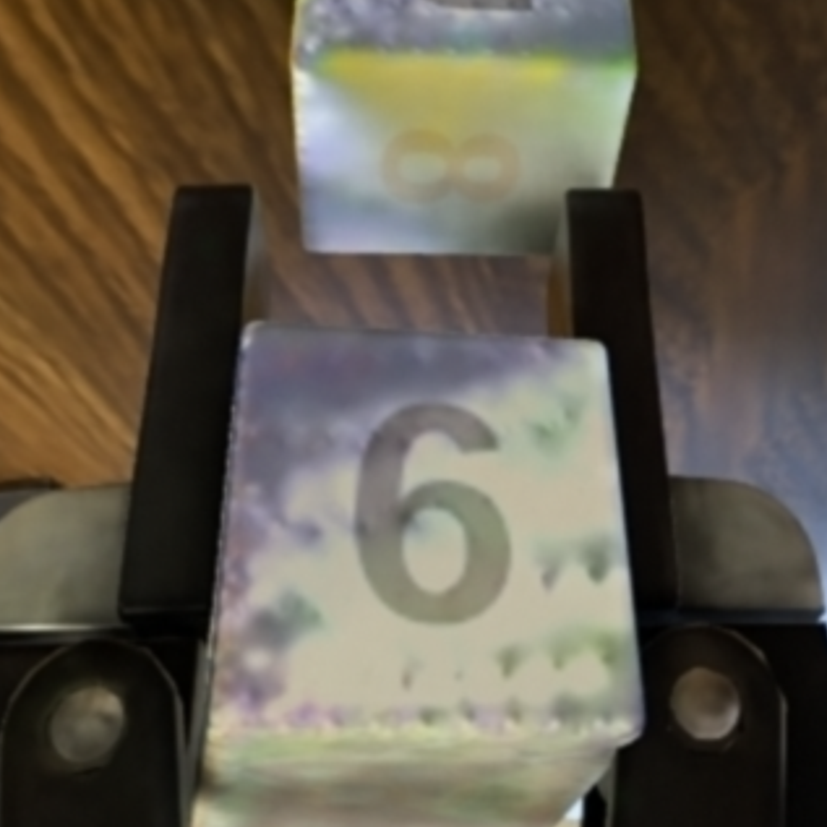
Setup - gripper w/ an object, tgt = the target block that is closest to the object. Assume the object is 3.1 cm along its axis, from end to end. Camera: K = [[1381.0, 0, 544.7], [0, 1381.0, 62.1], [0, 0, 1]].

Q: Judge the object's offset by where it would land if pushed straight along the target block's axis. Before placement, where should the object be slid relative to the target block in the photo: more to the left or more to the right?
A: It should be slid more to the right.
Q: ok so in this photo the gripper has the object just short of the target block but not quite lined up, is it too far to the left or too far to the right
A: too far to the left
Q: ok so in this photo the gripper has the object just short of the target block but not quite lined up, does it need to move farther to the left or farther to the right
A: farther to the right
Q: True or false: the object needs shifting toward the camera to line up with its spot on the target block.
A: True
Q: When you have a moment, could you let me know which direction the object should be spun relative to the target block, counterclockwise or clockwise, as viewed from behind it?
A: Counterclockwise
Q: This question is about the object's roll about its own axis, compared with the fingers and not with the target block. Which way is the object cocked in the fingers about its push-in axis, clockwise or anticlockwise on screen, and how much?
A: clockwise, 8.7°
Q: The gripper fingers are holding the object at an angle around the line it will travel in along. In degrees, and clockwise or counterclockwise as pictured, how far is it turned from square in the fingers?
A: 8.7 degrees, clockwise
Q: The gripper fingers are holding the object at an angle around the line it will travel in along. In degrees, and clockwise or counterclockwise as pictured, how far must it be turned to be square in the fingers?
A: 8.7 degrees, counterclockwise
